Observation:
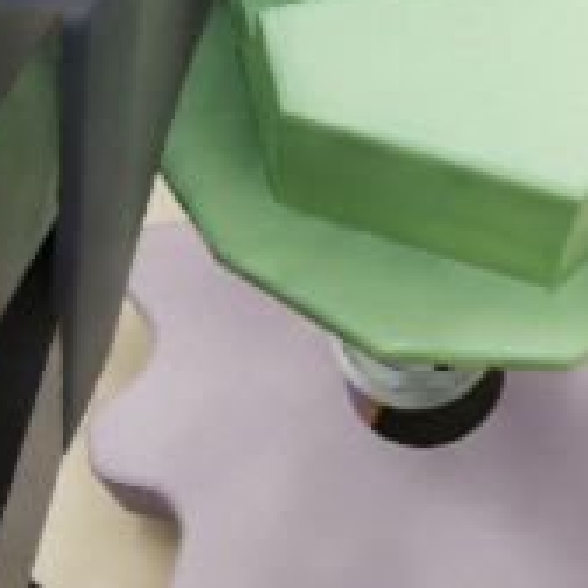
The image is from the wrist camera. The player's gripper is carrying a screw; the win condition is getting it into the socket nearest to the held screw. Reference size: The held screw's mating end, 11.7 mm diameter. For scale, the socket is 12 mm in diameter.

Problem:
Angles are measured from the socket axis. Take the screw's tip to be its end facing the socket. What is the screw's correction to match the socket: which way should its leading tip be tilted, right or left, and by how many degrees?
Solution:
Right, 10 degrees

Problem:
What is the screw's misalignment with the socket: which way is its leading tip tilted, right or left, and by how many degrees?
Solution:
Left, 10 degrees

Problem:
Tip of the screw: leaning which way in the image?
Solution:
Left

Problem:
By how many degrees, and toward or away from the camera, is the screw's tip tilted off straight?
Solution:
6 degrees, away from the camera.
